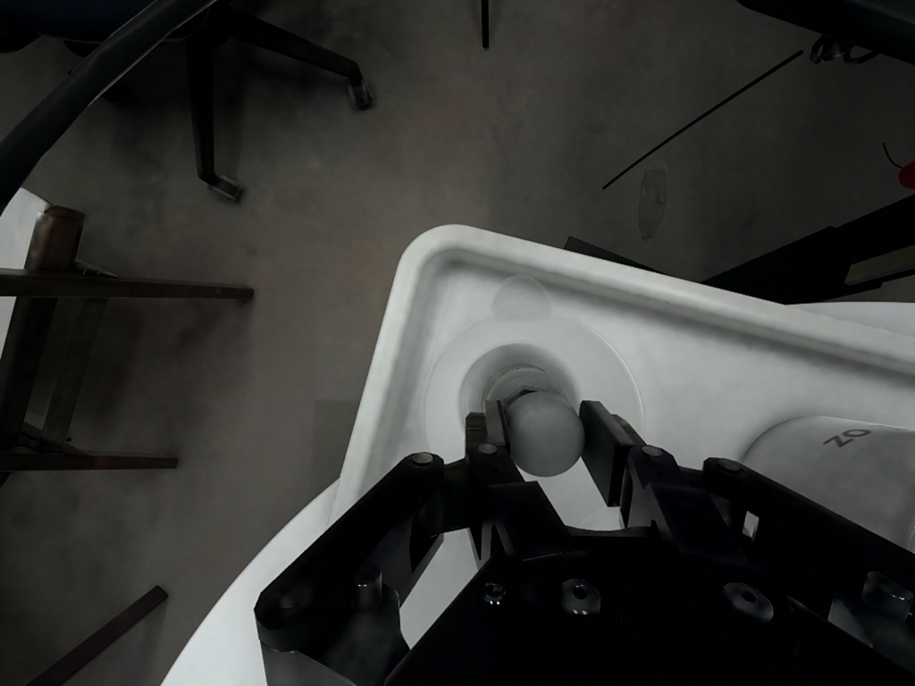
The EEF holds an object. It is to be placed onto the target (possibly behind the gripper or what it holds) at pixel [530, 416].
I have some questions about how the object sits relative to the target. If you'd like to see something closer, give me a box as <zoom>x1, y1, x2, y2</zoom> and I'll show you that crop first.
<zoom>480, 380, 620, 520</zoom>
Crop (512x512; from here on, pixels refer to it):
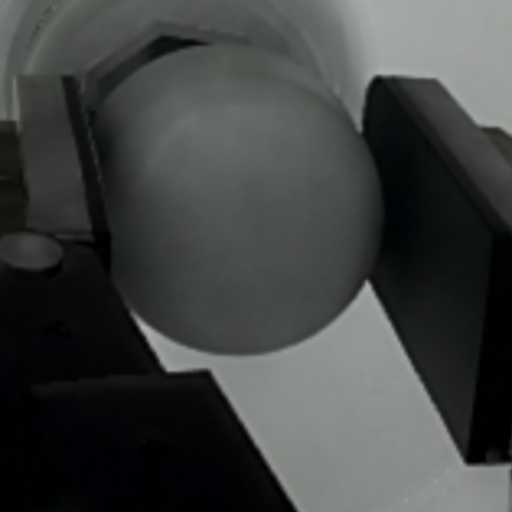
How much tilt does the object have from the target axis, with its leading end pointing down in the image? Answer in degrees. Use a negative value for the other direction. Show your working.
Leading end at (221, 190)
10 mm back along its center line: (241, 218)
If it were straight, that would be at (231, 204)
The difference has a component of 14.2 px down in the image
At about 10.28 px/mm, that's 14.2 / 10.28 = 1.4 mm
Its tail end leans asin(1.4 / 10) = 8° that way, so its leading end points up in the image
So: -8
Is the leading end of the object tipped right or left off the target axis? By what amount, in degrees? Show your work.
Leading end at (221, 190)
10 mm back along its center line: (241, 218)
If it were straight, that would be at (231, 204)
The difference has a component of 9.4 px right
At about 10.31 px/mm, that's 9.4 / 10.31 = 0.9 mm
Its tail end leans asin(0.9 / 10) = 5° that way, so its leading end points left
So: left, 5°
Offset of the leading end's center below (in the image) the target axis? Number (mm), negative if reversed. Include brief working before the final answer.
Leading end at (221, 190), target at (185, 135)
Gap along the axis ≈ 5.1 mm
Pushed straight on, it lands at (216, 183)
Its miss has a component of 47.9 px down in the image
Scale that way ≈ 9.34 px/mm
Offset = 47.9 / 9.34 = 5.1 mm
So: +5.1
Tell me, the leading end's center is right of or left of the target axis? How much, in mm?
right, 3.3 mm
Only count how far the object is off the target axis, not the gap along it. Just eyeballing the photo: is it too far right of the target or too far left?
It's too far right.
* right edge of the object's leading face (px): (370, 188)
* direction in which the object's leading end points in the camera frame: [0.00, -0.07, 1.00]
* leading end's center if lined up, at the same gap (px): (188, 140)
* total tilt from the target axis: 10°
